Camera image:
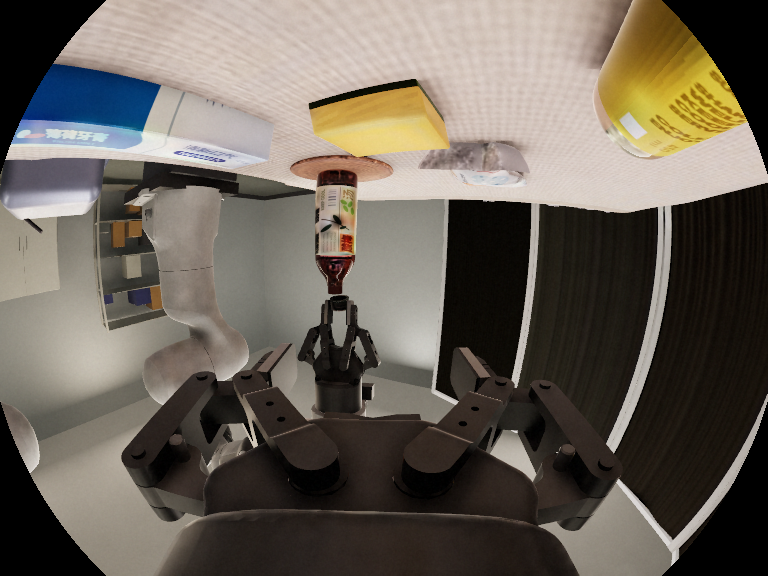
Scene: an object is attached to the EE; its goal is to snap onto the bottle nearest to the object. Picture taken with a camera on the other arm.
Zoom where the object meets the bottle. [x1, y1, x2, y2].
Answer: [290, 260, 390, 360]
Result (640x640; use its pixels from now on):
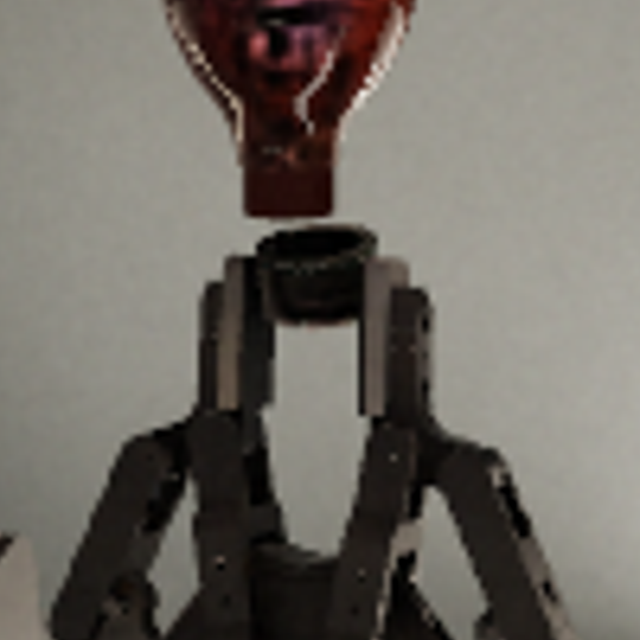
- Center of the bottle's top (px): [288, 212]
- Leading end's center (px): [316, 242]
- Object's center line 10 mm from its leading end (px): [319, 281]
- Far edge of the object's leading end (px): [314, 223]
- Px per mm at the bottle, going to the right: 4.1
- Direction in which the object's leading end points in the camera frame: [-0.04, -0.95, -0.30]
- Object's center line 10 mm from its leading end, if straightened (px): [316, 282]

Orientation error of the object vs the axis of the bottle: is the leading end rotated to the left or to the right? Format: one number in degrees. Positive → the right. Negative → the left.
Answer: -5
